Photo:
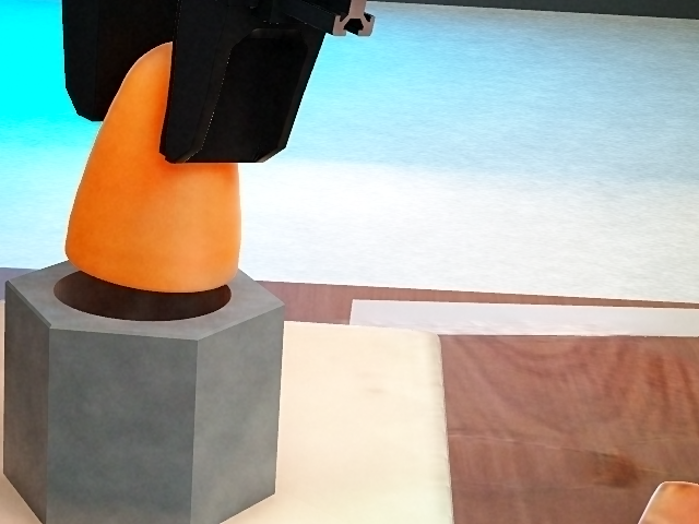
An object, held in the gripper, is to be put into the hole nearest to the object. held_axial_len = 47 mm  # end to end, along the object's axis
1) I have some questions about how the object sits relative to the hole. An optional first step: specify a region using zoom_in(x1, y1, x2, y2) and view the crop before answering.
zoom_in(0, 20, 390, 410)
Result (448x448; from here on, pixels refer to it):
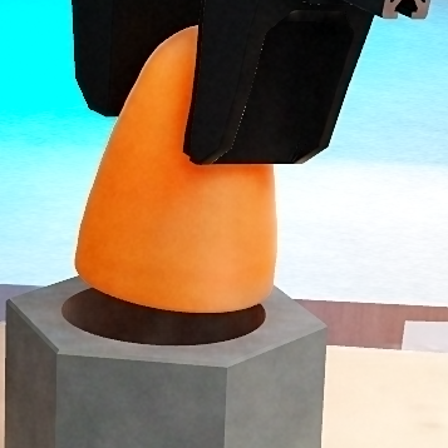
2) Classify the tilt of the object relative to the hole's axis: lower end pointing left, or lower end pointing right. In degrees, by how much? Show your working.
Lower end at x=175, y=277
20 mm back along its center line: x=188, y=172
If it were straight, that would be at x=178, y=170
The difference has a component of 10.1 px right
At about 5.66 px/mm, that's 10.1 / 5.66 = 1.8 mm
Its top leans asin(1.8 / 20) = 5° that way, so its lower end points left
=> left, 5°
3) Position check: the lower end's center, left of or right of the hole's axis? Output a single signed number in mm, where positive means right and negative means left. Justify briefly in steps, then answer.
Lower end at x=175, y=277, hole at x=166, y=310
Gap along the axis ≈ 6.6 mm
Pushed straight in, it lands at x=174, y=311
Its miss has a component of 8.0 px right
Scale that way ≈ 5.55 px/mm
Offset = 8.0 / 5.55 = 1.4 mm
=> 1.4
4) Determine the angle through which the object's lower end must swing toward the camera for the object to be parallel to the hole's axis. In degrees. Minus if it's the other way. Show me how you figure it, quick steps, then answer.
Lower end at x=175, y=277
20 mm back along its center line: x=188, y=172
If it were straight, that would be at x=178, y=170
The difference has a component of 1.2 px toward the camera
At about 1.5 px/mm, that's 1.2 / 1.5 = 0.8 mm
Its top leans asin(0.8 / 20) = 2° that way, so its lower end points away from the camera
=> 2
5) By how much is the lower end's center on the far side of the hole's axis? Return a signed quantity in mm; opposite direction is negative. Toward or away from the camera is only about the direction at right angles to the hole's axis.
-0.5
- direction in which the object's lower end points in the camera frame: [-0.15, 0.93, 0.33]
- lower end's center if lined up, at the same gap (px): x=167, y=276
